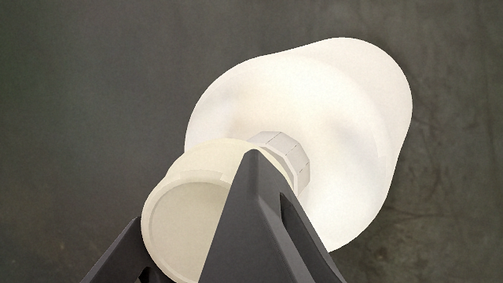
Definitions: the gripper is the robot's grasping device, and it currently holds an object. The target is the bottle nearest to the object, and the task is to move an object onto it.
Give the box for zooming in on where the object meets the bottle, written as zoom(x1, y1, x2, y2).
zoom(100, 10, 350, 260)
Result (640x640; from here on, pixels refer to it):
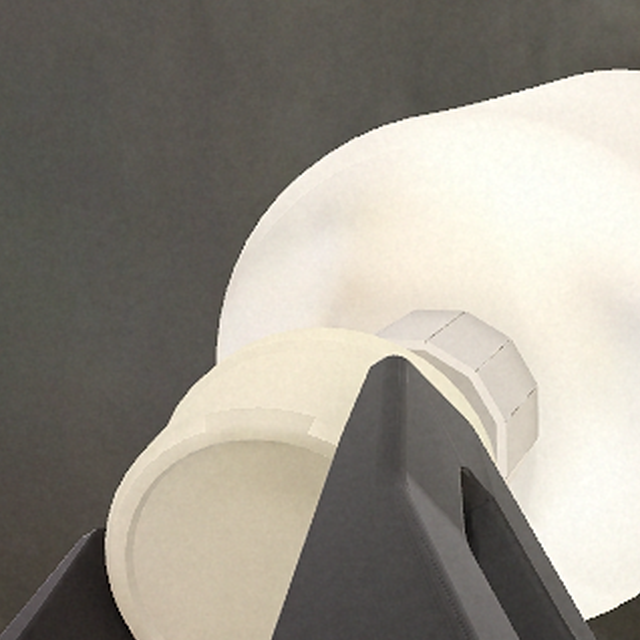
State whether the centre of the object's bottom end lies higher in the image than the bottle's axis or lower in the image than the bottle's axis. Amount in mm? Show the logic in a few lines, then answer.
Leading end at [332, 483], bottle at [402, 443]
Gap along the axis ≈ 38.6 mm
Pushed straight on, it lands at [428, 399]
Its miss has a component of 46.7 px toward the top of the picture
Scale that way ≈ 6.55 px/mm
Offset = 46.7 / 6.55 = 7.1 mm
So: higher, 7.1 mm
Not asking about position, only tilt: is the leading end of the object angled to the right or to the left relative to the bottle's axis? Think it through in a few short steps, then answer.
Leading end at [332, 483]
20 mm back along its center line: [285, 557]
If it were straight, that would be at [265, 543]
The difference has a component of 19.9 px to the right
At about 8.79 px/mm, that's 19.9 / 8.79 = 2.3 mm
Its back end leans asin(2.3 / 20) = 7° that way, so its leading end points to the left
So: left
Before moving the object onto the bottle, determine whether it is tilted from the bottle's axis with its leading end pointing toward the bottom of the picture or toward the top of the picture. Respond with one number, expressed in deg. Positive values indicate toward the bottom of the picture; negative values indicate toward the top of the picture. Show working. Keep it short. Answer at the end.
Leading end at [332, 483]
20 mm back along its center line: [285, 557]
If it were straight, that would be at [265, 543]
The difference has a component of 11.9 px toward the bottom of the picture
At about 8.87 px/mm, that's 11.9 / 8.87 = 1.3 mm
Its back end leans asin(1.3 / 20) = 4° that way, so its leading end points toward the top of the picture
So: -4
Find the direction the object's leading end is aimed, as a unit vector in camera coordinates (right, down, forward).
[0.21, -0.29, 0.93]
